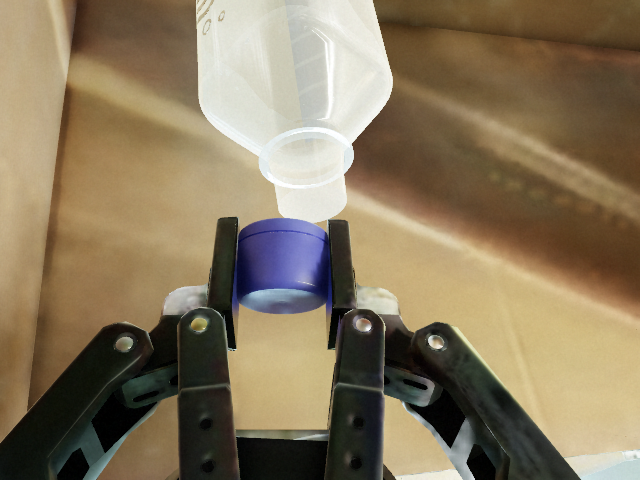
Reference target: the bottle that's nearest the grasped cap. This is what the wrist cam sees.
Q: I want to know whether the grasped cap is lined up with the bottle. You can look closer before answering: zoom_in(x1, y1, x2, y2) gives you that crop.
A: zoom_in(170, 90, 400, 320)
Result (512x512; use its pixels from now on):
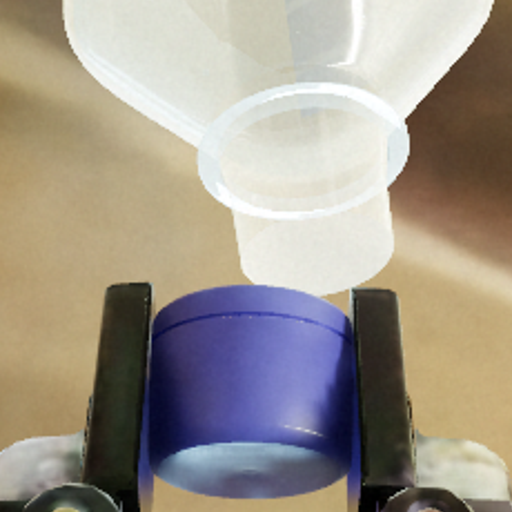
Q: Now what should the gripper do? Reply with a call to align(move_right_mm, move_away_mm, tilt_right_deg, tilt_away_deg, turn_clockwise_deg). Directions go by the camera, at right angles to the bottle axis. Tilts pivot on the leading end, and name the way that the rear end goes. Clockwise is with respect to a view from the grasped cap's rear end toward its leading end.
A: align(10.8, 0.8, 7, -5, 0)
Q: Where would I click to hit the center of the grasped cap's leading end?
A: (252, 327)
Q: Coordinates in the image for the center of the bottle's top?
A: (318, 256)
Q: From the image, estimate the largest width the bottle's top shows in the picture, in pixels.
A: 155 px
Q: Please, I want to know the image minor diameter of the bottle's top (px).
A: 83 px
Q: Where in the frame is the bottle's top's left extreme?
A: (241, 265)
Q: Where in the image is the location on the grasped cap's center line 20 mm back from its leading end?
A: (250, 460)
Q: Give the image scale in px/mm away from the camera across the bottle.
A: 3.6
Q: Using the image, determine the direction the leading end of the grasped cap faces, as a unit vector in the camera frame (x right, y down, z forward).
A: [-0.01, -0.91, 0.41]
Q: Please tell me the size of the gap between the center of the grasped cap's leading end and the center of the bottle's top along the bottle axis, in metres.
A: 0.0112 m
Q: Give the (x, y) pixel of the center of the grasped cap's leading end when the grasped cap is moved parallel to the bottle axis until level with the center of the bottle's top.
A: (245, 262)
